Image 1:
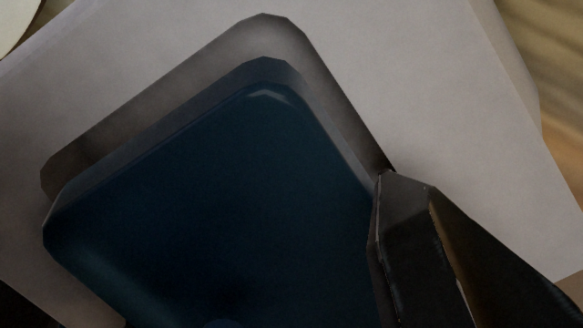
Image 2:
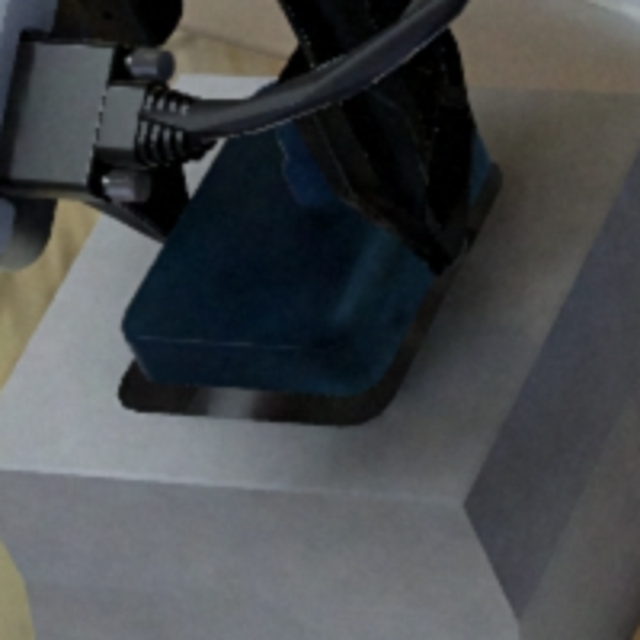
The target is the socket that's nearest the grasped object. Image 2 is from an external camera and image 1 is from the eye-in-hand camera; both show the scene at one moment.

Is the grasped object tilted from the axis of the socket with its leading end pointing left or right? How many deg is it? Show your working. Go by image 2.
Leading end at (322, 256)
20 mm back along its center line: (278, 171)
If it were straight, that would be at (281, 170)
The difference has a component of 3.2 px left
At about 6.18 px/mm, that's 3.2 / 6.18 = 0.5 mm
Its tail end leans asin(0.5 / 20) = 1° that way, so its leading end points right
Final answer: 1° right

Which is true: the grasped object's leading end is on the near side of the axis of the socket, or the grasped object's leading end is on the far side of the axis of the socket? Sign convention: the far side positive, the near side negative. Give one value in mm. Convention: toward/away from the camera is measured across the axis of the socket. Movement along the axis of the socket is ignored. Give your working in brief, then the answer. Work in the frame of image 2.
Image 2: leading end at (322, 256), socket at (316, 275)
Image 1: leading end at (265, 247), socket at (266, 227)
Let g be the gap along the axis, d the offset away from image 2's camera, and s the offset to the right in image 2
s ≈ 2.3 mm
In image 2 it looks 2.3 mm out along the axis: 0.77 g + 0.64 d = 2.3
In image 1 it looks -0.1 mm across the axis (right is positive): 0.97 d - 0.23 s = -0.1
Solving: g = 2.6 mm, d = 0.4 mm
Final answer: 0.4

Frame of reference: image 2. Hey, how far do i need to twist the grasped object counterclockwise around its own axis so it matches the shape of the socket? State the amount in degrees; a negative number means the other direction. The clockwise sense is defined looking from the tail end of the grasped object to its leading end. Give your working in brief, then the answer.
Across its leading end, its midline runs from (204, 250) to (444, 263)
Matched to the socket, that would run from (203, 251) to (445, 261)
So it's rolled about 1° clockwise
Final answer: 1

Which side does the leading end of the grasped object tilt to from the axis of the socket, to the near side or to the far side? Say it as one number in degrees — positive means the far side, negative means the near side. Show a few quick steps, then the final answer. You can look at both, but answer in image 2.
Leading end at (322, 256)
20 mm back along its center line: (278, 171)
If it were straight, that would be at (281, 170)
The difference has a component of 0.0 px to the far side
At about 3.86 px/mm, that's 0.0 / 3.86 = 0.0 mm
Its tail end leans asin(0.0 / 20) = 0° that way
Final answer: 0
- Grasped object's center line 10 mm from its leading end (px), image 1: (266, 286)
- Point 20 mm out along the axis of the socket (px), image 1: (267, 311)
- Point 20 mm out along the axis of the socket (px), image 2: (274, 189)
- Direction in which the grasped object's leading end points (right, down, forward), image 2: [0.32, 0.63, 0.71]
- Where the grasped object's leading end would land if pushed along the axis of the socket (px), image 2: (328, 267)
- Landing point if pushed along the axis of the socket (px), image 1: (265, 237)
